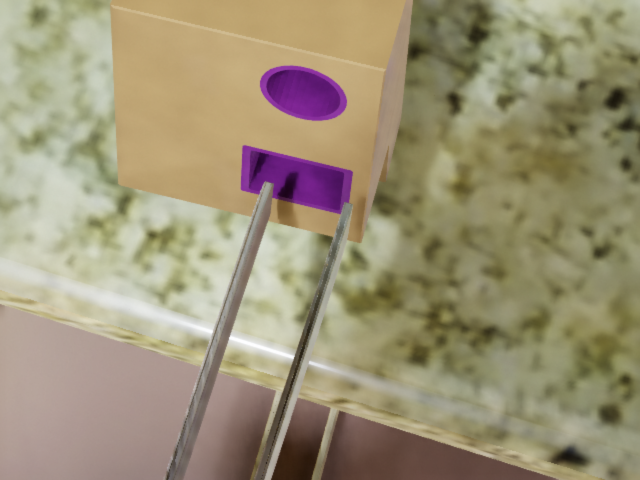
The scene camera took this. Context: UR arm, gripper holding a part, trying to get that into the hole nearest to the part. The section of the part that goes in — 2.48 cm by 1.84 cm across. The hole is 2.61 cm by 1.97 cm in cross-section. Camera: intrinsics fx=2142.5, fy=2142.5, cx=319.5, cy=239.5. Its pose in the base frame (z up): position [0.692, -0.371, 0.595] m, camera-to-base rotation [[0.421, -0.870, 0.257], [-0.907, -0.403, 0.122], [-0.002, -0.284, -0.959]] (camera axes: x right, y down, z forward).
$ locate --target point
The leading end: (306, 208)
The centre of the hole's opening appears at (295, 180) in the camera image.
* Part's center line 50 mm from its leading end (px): (257, 358)
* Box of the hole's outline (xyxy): [248, 150, 344, 210]
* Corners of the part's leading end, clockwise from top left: (264, 179), (353, 202), (348, 237), (261, 214)
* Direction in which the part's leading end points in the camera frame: [0.25, -0.78, 0.58]
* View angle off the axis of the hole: 58°
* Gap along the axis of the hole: 10 mm
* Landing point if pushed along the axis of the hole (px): (316, 177)
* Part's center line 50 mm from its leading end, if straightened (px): (259, 367)
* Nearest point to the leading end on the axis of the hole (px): (286, 211)
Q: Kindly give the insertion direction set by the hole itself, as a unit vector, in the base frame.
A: [0.95, 0.18, -0.25]
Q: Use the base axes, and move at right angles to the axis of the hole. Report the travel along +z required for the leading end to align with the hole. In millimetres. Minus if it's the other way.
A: -4
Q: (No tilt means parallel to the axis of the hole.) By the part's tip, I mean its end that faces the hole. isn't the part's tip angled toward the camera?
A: no
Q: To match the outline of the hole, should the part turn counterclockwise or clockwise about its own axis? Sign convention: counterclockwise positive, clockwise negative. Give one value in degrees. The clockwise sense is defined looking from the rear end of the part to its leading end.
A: +1
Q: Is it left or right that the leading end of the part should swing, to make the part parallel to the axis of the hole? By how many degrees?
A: Left, 1°
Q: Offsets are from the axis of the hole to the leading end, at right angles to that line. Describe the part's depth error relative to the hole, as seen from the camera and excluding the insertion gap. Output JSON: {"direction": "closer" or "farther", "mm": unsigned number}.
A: {"direction": "closer", "mm": 4}
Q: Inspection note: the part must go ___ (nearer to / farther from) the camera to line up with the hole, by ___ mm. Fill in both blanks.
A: Farther from, 4 mm
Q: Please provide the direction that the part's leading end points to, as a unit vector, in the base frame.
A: [0.93, 0.16, -0.33]
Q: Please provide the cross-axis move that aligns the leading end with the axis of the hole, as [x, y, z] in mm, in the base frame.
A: [-2.0, 5.2, -3.8]
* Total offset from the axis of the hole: 7 mm
